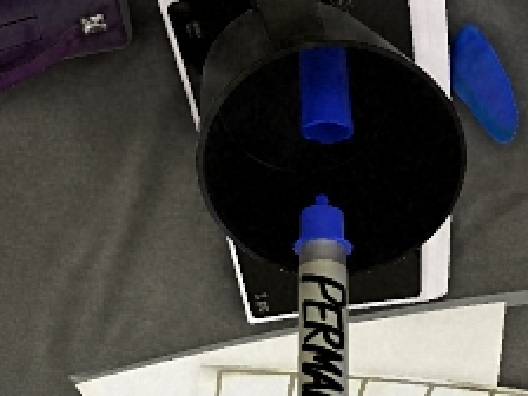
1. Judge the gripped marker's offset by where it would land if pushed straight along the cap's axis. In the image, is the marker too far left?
Yes
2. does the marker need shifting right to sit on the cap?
yes
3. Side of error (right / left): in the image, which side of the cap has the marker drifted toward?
Left
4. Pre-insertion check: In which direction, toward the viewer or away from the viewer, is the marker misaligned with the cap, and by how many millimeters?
Toward the viewer, 10.1 mm
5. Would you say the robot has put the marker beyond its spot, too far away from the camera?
No
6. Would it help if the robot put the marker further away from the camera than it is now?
Yes
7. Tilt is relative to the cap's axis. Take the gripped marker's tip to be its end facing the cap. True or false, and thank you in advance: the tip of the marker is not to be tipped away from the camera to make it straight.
True
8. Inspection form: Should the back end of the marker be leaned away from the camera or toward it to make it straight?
The back end should be leaned 10° away from the camera.
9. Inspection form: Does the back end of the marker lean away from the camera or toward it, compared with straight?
The back end leans 10° toward the camera.
